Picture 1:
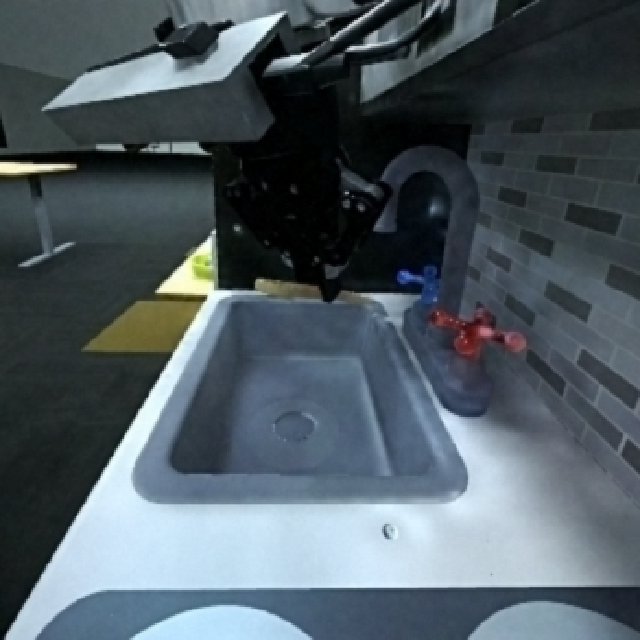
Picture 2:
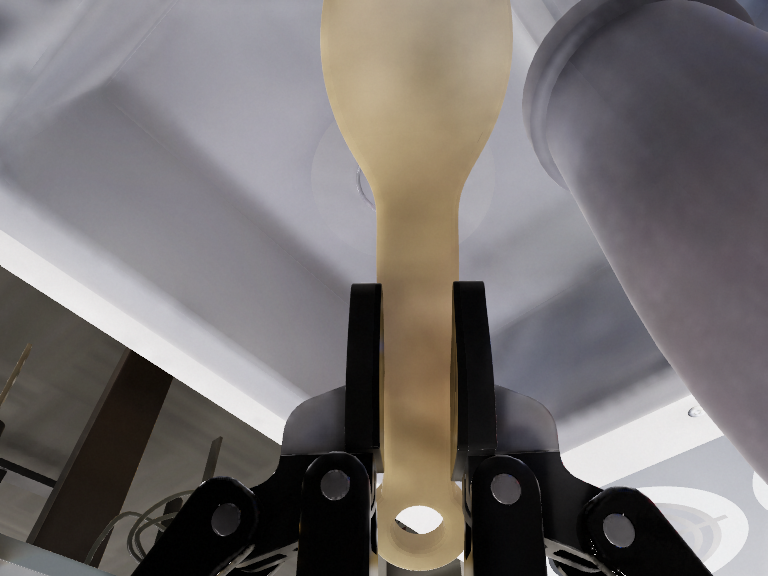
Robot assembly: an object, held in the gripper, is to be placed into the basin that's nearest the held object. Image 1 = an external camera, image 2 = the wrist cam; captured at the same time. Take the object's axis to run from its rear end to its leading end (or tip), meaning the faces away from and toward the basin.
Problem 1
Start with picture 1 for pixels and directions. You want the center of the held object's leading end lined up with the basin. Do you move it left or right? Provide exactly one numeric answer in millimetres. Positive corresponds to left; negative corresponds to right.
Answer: 15.8

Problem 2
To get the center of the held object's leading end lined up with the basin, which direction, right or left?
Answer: left

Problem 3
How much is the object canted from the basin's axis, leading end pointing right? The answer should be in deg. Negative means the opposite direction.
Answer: -11

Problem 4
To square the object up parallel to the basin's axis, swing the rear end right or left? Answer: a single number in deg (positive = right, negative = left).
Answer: -11

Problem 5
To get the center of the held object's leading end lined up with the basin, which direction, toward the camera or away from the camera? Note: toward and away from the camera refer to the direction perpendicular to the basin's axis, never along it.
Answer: toward

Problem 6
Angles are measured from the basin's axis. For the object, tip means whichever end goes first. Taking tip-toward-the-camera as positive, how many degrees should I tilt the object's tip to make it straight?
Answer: -18 degrees

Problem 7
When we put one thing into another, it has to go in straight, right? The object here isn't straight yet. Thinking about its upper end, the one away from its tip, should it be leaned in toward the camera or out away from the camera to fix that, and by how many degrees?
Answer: In toward the camera, 18 degrees.
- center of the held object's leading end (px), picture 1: (323, 297)
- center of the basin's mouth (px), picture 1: (302, 357)
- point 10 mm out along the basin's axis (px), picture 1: (302, 347)
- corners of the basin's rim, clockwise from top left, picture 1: (231, 299), (370, 302), (445, 476), (156, 475)
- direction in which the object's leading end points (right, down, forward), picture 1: [-0.24, 0.97, 0.04]
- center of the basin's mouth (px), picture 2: (406, 256)
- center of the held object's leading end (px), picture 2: (414, 277)
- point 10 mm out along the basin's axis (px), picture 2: (407, 274)
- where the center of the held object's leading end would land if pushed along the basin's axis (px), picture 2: (408, 186)
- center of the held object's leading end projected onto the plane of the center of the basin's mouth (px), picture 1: (321, 345)
